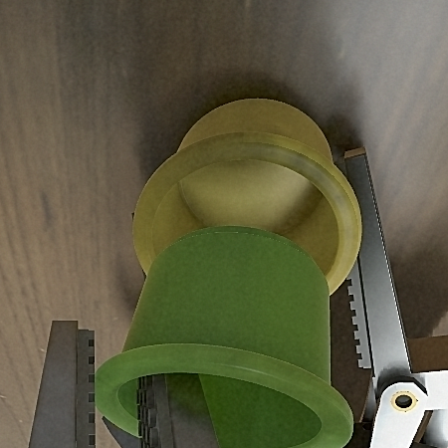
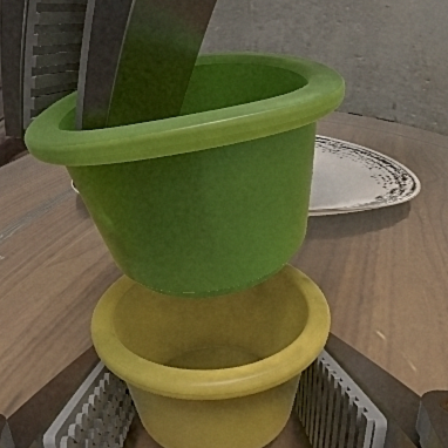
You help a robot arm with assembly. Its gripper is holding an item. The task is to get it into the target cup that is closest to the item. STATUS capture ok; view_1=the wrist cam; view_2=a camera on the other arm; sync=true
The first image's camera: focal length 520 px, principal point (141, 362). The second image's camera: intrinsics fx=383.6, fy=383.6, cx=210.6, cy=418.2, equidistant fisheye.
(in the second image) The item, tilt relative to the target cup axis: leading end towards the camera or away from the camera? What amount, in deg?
away, 12 degrees
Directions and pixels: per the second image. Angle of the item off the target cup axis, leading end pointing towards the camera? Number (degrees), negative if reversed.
-12
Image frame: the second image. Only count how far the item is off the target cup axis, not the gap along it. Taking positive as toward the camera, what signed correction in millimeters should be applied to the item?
+1.8 mm
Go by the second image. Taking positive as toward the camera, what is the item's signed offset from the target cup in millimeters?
-1.8 mm
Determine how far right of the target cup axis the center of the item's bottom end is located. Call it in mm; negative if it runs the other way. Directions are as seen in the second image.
0.8
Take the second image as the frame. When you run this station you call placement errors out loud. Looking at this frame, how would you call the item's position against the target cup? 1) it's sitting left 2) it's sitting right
2
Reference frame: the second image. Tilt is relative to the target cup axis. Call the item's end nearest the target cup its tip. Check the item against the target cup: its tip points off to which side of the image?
Right
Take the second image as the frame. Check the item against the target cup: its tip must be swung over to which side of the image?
Left
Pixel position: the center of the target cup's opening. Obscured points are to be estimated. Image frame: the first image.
(240, 247)
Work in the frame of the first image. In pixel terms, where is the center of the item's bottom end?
(236, 281)
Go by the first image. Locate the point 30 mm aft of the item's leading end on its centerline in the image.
(217, 402)
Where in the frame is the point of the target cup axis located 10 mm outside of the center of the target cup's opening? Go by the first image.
(237, 274)
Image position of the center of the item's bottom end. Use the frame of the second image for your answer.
(209, 237)
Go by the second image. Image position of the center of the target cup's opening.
(209, 299)
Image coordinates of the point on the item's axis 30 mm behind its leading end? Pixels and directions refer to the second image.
(182, 102)
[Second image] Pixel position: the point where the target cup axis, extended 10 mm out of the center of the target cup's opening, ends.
(206, 261)
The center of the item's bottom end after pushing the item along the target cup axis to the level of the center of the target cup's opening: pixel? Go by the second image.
(212, 294)
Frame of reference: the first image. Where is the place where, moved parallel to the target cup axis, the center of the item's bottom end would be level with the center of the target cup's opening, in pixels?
(242, 241)
